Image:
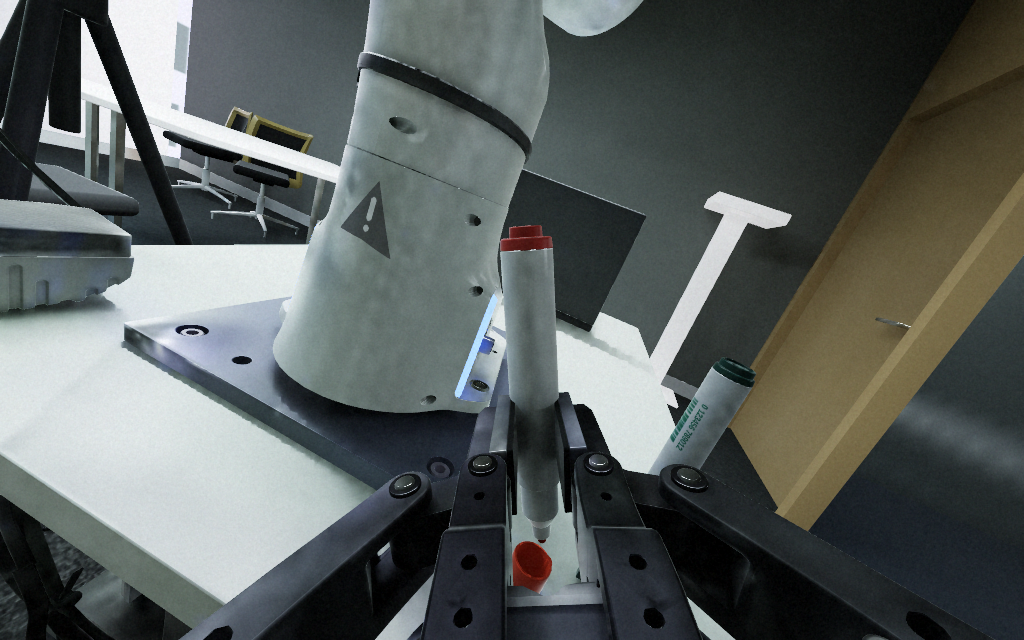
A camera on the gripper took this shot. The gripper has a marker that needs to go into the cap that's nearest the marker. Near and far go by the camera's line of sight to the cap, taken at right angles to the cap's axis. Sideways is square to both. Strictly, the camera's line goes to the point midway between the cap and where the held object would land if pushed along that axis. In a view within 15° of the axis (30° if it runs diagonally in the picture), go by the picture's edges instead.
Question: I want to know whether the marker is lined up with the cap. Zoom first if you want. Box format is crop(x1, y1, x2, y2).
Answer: crop(490, 460, 630, 600)
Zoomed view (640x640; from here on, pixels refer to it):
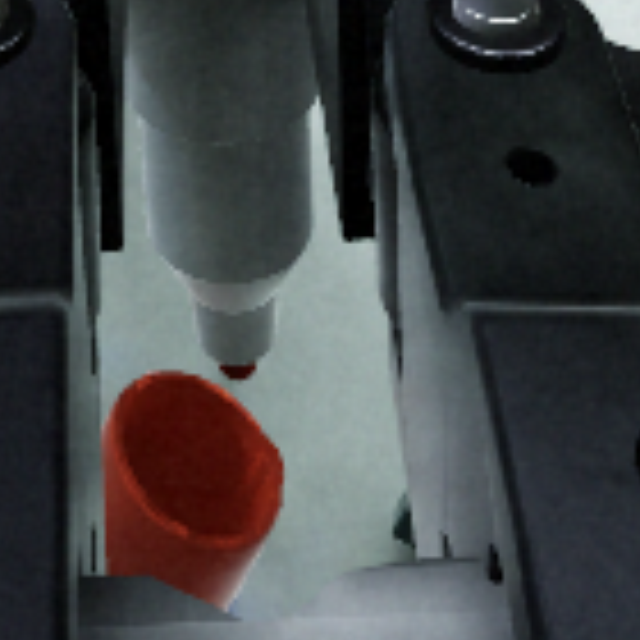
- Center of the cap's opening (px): (197, 455)
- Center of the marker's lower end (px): (238, 373)
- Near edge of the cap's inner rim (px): (165, 517)
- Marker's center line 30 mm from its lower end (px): (222, 76)
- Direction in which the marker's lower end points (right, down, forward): [0.06, 0.97, 0.22]
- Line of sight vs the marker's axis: 45 degrees
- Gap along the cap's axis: 10 mm
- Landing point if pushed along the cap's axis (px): (196, 454)

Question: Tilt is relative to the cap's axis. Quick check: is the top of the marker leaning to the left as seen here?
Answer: Yes.

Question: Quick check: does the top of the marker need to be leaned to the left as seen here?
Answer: No.
